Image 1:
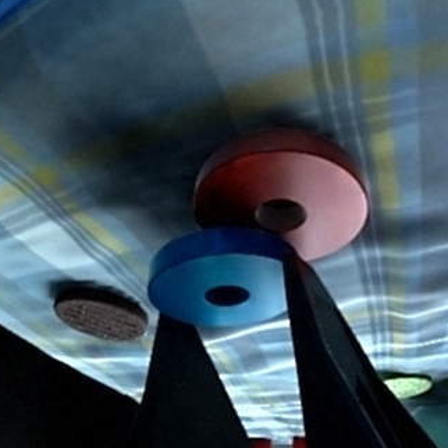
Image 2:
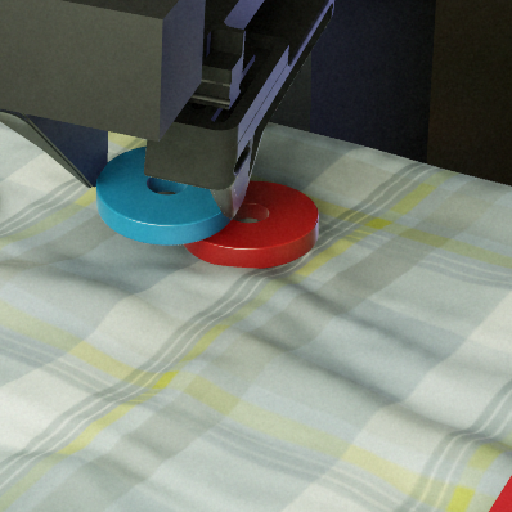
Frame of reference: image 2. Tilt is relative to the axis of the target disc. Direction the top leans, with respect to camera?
Toward the camera.
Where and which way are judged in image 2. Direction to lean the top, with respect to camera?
Away from the camera.
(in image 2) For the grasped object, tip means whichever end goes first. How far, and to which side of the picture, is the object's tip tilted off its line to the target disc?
3° to the left
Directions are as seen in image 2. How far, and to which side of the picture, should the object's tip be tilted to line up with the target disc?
3° to the right
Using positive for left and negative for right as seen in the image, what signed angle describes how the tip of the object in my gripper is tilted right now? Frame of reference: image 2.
3°
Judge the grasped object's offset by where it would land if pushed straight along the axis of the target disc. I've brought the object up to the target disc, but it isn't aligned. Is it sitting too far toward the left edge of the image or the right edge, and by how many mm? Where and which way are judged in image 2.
The left edge, 26.5 mm
